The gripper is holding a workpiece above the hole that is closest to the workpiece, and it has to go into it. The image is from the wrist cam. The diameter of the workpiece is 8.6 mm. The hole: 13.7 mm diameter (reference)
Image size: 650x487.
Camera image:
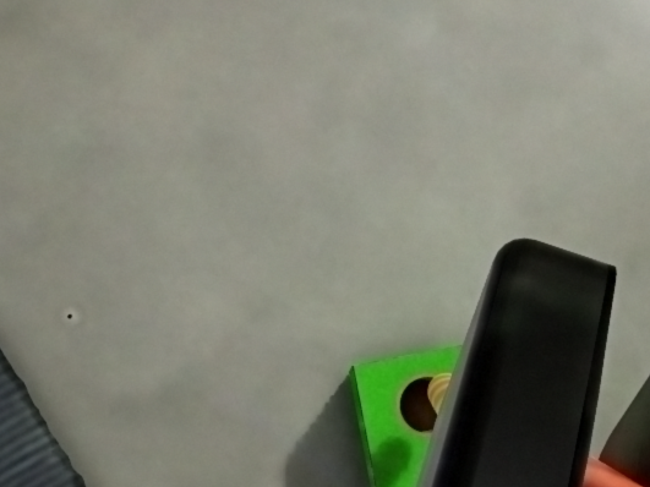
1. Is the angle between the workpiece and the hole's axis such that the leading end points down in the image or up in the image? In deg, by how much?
Hard to tell from this view: somewhere between 42 degrees up and 41 degrees down. I'd look again from closer, or from another side.

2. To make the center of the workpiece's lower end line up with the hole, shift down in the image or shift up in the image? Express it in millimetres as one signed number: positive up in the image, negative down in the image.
-2.8

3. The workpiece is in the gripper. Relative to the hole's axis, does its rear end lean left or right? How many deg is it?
Hard to tell from this view: somewhere between 59 degrees left and 25 degrees right. I'd look again from closer, or from another side.

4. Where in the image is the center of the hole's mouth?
[427, 404]

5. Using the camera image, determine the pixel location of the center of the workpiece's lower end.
[446, 391]

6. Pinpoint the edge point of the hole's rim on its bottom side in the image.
[427, 432]

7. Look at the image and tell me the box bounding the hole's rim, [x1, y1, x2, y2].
[399, 376, 455, 432]

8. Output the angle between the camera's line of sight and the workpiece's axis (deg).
4 degrees

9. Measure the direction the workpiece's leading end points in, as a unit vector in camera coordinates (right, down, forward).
[0.00, -0.07, 1.00]

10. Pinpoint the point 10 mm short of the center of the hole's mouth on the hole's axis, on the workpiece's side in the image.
[431, 404]

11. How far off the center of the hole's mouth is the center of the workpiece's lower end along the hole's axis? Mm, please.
Unclear when looking along the axis: roughly 0 to 26 mm. A side view would help.

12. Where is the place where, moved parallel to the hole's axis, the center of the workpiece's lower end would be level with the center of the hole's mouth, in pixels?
[436, 393]

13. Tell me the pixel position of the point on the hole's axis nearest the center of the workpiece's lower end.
[437, 404]

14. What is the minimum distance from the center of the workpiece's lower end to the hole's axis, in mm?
3.5 mm
